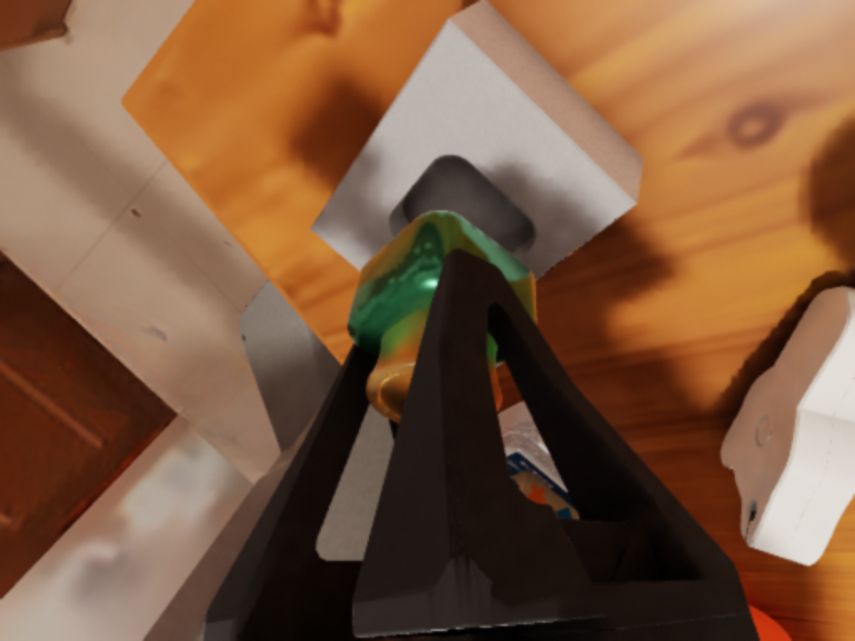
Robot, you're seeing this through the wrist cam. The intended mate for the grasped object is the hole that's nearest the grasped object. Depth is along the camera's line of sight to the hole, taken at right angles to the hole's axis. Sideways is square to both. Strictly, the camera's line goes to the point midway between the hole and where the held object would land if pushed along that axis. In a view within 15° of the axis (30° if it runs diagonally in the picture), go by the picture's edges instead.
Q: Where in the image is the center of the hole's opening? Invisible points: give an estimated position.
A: (458, 230)

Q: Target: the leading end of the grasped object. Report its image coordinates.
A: (445, 275)

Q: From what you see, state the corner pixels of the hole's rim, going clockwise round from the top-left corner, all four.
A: (448, 141), (548, 235), (466, 302), (379, 226)

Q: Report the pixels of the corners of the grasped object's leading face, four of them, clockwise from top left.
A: (350, 274), (438, 195), (545, 276), (450, 334)

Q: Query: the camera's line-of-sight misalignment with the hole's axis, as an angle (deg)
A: 34

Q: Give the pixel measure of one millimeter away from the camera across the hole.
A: 2.5

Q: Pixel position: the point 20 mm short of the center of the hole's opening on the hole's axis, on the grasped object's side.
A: (437, 262)

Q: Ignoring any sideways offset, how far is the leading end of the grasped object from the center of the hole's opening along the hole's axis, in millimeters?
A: 29 mm

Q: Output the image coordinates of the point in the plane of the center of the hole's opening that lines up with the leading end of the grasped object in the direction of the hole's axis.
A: (475, 226)

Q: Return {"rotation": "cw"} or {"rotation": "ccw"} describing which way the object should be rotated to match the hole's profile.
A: {"rotation": "ccw"}

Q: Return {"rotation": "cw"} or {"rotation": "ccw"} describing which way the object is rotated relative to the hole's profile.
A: {"rotation": "cw"}

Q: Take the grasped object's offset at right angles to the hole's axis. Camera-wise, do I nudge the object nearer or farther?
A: farther

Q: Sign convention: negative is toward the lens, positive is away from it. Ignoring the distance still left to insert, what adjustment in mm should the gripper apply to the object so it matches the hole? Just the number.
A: 5

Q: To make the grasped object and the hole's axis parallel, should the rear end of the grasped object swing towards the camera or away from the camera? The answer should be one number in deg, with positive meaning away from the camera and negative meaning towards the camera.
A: -3

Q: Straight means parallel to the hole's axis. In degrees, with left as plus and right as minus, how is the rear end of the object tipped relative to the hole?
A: -18°

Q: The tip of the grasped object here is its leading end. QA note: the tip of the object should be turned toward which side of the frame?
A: Right
